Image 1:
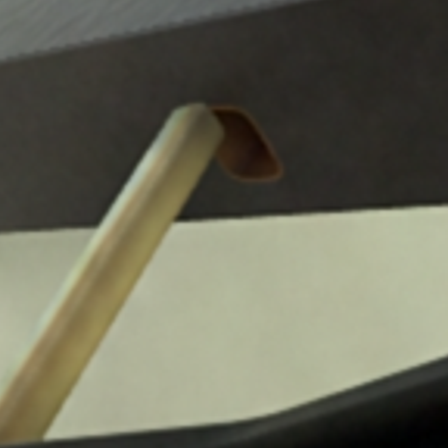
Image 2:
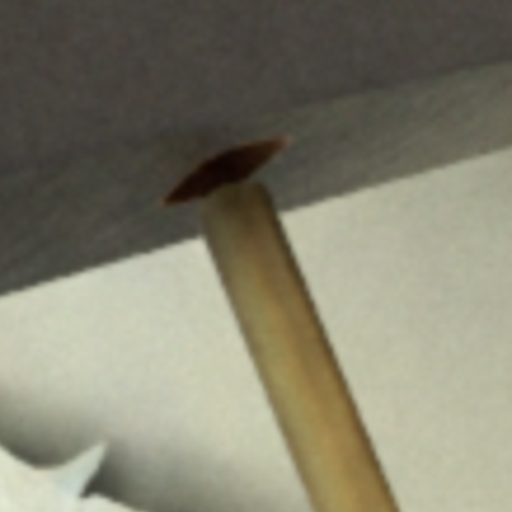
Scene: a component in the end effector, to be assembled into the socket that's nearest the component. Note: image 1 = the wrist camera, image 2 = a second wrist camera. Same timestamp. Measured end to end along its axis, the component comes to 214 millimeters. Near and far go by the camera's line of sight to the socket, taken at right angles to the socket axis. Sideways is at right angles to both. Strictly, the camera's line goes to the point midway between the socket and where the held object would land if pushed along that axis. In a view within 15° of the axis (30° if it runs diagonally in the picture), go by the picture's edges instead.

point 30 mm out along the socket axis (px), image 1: (23, 399)
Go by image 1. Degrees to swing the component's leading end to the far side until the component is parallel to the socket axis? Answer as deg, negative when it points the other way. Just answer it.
-7
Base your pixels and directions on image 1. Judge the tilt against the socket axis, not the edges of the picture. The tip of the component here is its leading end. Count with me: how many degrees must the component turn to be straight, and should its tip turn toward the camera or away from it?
7 degrees, toward the camera.
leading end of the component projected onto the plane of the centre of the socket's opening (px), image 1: (204, 117)
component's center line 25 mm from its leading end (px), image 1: (65, 339)
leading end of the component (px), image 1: (200, 122)
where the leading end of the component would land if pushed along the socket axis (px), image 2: (224, 188)
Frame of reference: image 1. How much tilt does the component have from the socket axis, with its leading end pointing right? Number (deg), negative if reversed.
-7
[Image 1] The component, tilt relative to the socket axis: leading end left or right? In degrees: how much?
left, 7°
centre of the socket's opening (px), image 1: (237, 144)
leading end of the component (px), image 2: (229, 198)
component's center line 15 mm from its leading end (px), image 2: (311, 402)
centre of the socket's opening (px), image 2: (225, 171)
